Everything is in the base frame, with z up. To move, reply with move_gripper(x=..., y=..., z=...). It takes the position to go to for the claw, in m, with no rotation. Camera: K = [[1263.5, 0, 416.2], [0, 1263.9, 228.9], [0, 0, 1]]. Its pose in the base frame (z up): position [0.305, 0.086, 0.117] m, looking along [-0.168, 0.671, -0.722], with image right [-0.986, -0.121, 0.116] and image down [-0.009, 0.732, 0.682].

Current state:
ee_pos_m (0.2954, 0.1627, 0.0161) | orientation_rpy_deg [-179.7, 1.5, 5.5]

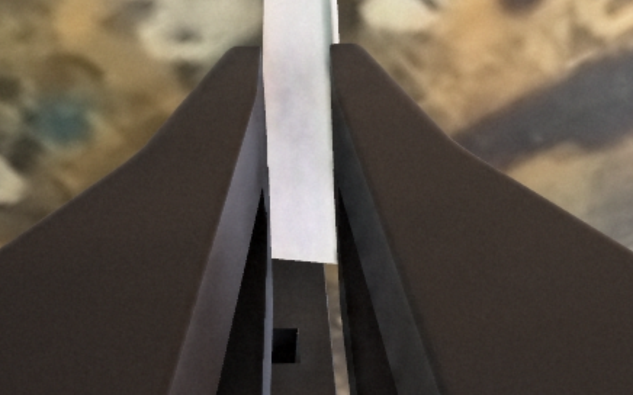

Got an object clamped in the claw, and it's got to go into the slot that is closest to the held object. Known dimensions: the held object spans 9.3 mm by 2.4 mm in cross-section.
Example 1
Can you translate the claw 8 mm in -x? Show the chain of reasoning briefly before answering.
Now at (0.2954, 0.1627, 0.0161)
Move by (-0.0080, 0.0000, 0.0000)
x: 0.2954 - 0.0080 = 0.2874
y: 0.1627 + 0.0000 = 0.1627
z: 0.0161 + 0.0000 = 0.0161
Answer: move_gripper(x=0.2874, y=0.1627, z=0.0161)
